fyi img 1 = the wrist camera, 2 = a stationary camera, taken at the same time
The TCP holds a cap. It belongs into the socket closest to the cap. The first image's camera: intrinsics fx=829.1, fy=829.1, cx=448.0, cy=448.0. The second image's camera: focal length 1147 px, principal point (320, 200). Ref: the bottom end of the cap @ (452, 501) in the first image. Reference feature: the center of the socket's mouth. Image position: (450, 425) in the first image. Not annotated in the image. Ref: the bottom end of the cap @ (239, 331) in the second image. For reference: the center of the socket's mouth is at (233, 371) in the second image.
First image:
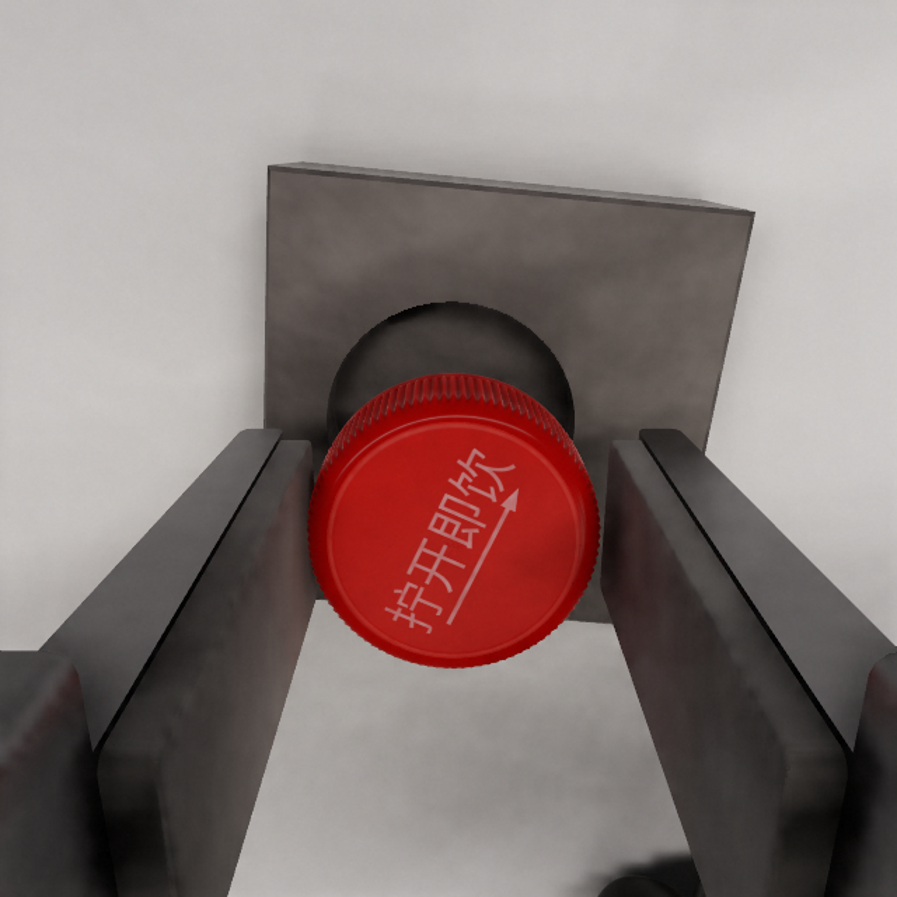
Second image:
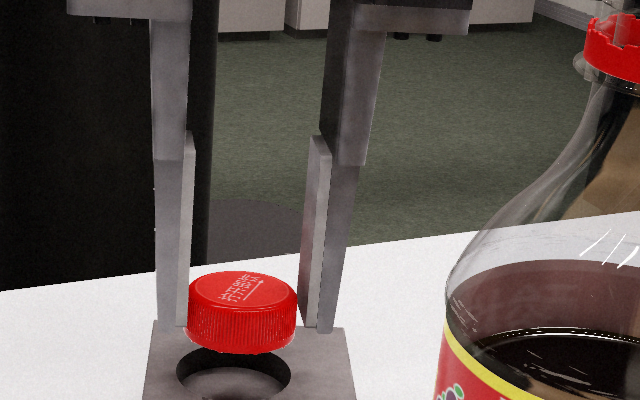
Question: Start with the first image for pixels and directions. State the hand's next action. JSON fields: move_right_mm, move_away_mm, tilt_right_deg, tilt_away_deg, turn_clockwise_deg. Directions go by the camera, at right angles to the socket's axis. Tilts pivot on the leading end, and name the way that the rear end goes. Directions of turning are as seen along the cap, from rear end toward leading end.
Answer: {"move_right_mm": -0.4, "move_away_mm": -4.1, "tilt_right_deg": -1, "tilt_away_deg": 4, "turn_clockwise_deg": 0}
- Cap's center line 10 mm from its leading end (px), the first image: (453, 535)
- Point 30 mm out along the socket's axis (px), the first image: (448, 527)
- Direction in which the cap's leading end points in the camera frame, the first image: [-0.01, -0.28, 0.96]
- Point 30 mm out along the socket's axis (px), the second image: (239, 273)
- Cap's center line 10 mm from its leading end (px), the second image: (241, 297)
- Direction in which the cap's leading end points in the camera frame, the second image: [-0.09, 0.95, 0.30]
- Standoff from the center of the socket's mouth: 14.6 mm
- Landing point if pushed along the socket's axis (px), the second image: (236, 379)
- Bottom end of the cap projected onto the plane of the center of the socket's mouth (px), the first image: (453, 456)
